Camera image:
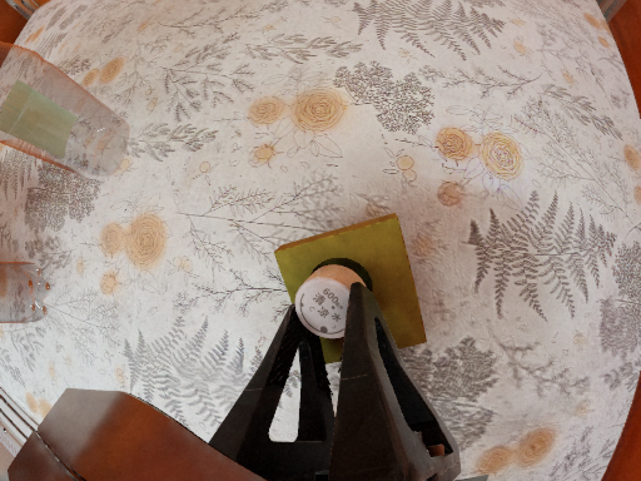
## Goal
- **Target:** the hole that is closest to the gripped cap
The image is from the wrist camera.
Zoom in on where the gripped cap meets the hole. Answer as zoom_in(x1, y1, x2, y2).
zoom_in(280, 230, 410, 360)
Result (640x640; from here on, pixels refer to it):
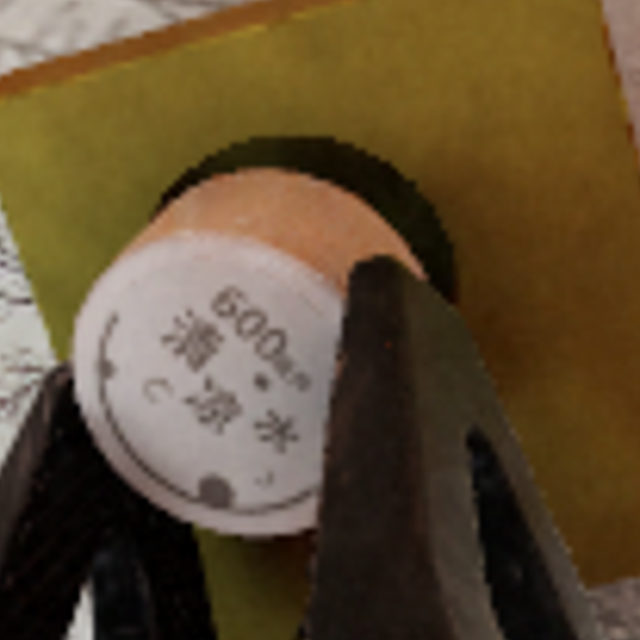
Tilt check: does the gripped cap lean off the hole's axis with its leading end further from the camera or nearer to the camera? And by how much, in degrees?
4° nearer
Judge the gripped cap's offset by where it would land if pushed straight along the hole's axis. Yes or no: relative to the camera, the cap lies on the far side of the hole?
Yes
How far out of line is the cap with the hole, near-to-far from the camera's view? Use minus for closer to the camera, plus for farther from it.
+1.8 mm
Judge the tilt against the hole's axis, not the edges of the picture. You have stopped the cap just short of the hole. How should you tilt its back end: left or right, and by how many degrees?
Right, 12°
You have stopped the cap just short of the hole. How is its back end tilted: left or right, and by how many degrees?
Left, 12°
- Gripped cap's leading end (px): (280, 321)
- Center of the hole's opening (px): (295, 289)
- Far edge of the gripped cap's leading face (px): (250, 452)
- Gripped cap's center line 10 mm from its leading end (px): (244, 367)
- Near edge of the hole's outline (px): (332, 138)
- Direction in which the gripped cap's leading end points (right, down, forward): [0.36, -0.24, 0.90]
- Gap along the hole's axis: 3.9 mm
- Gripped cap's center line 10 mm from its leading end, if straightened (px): (269, 367)
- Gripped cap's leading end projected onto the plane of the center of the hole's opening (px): (284, 305)
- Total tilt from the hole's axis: 13°
